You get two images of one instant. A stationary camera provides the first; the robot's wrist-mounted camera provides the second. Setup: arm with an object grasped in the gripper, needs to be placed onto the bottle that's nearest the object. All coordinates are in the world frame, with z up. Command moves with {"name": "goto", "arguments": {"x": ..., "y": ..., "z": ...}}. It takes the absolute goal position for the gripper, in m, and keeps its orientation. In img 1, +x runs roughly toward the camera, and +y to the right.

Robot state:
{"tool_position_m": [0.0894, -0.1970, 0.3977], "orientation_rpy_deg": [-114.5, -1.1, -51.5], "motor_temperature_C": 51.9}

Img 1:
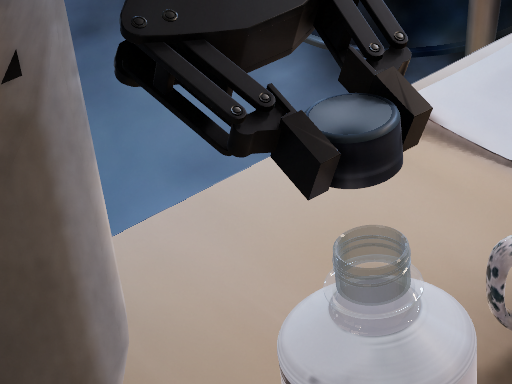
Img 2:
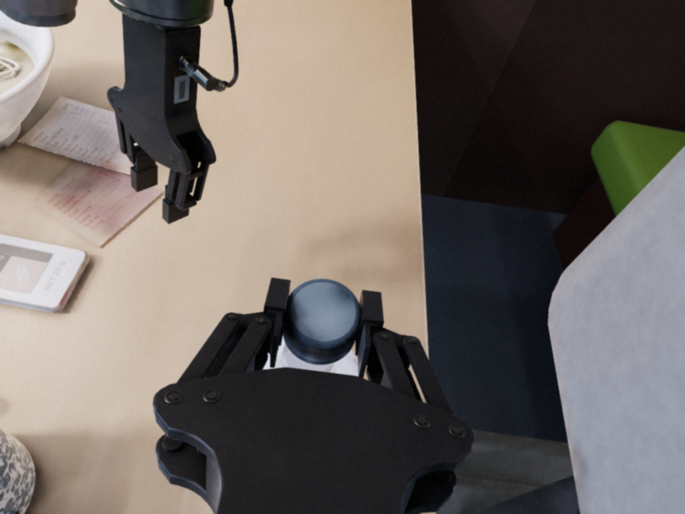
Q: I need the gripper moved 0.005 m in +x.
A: {"name": "goto", "arguments": {"x": 0.0944, "y": -0.1970, "z": 0.3977}}

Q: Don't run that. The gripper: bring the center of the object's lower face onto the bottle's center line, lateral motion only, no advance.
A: {"name": "goto", "arguments": {"x": 0.0911, "y": -0.1935, "z": 0.3977}}
